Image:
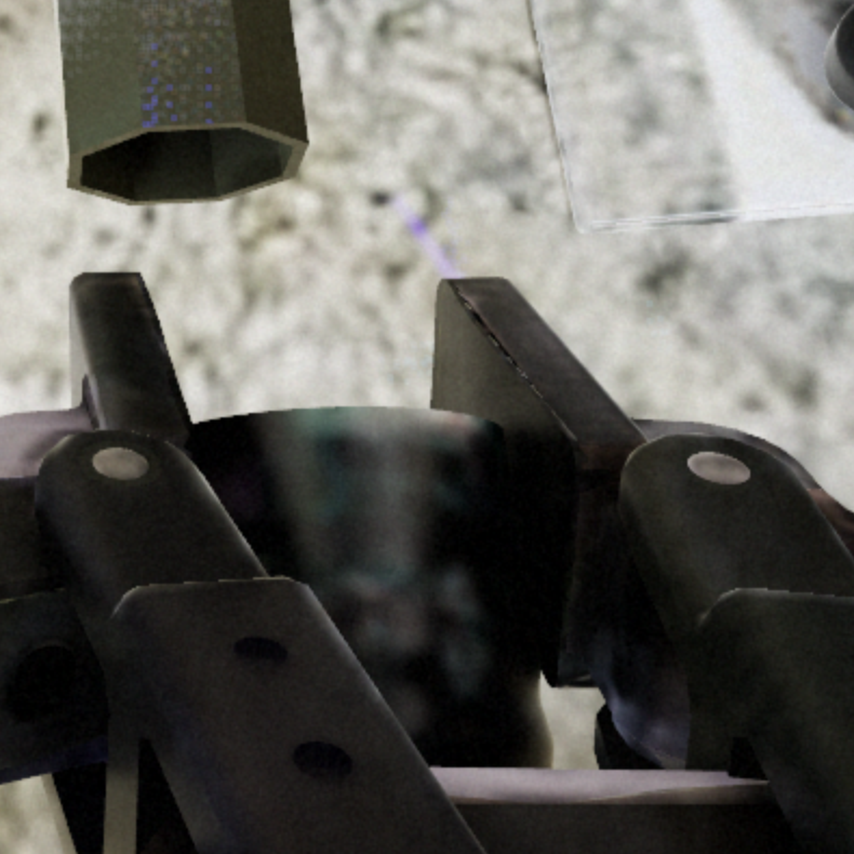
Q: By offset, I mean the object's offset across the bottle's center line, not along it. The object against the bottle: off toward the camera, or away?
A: toward the camera

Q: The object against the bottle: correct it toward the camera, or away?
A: away

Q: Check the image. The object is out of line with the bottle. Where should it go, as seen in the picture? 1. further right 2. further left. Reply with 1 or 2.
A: 2

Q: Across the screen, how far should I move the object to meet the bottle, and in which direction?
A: 10.0 mm to the left
